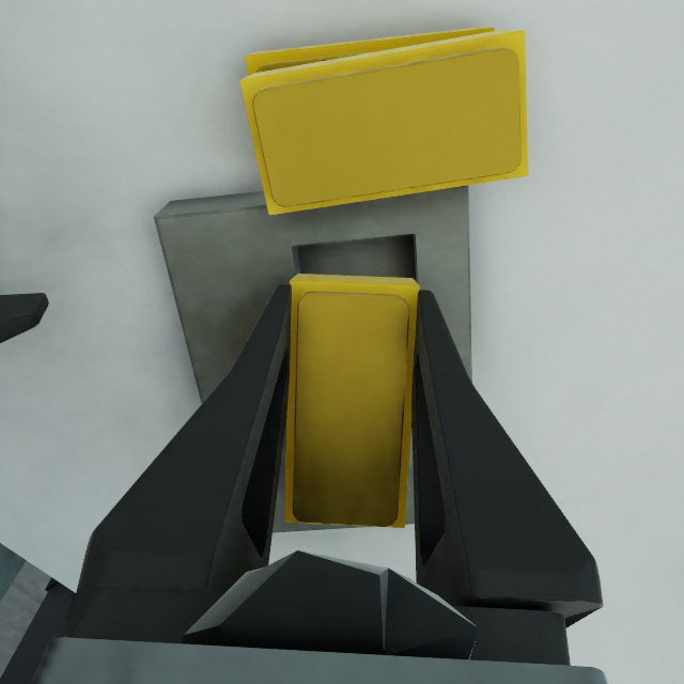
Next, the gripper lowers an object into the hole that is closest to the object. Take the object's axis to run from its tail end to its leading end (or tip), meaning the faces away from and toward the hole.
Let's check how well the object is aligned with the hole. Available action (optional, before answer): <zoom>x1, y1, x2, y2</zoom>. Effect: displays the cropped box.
<zoom>110, 190, 500, 580</zoom>
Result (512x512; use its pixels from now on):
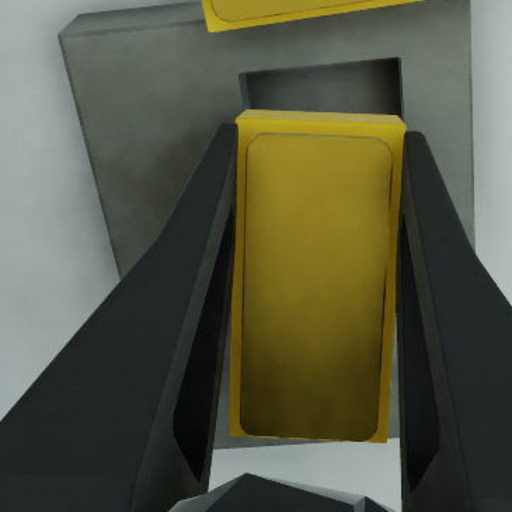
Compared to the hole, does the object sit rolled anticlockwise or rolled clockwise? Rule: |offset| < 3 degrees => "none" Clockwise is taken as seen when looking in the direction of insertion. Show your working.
Across its leading end, its midline runs from (242, 257) to (389, 263)
Matched to the hole, that would run from (242, 267) to (389, 253)
So it's rolled about 8° clockwise
=> Clockwise
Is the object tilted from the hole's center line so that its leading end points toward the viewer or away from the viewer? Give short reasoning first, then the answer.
If it were straight, the object would be seen about 32° from end-on
It's seen about 15° from end-on
Its tail end leans 32 - 15 = 17° toward the viewer, so its leading end points away from the viewer
=> Away
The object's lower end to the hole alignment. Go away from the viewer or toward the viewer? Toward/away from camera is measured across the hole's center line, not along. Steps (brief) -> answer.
Leading end at (315, 260), hole at (333, 200)
Gap along the axis ≈ 25.9 mm
Pushed straight in, it lands at (317, 204)
Its miss has a component of 4.0 px away from the viewer
Scale that way ≈ 3.65 px/mm
Offset = 4.0 / 3.65 = 1.1 mm
=> Toward
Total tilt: 17 degrees
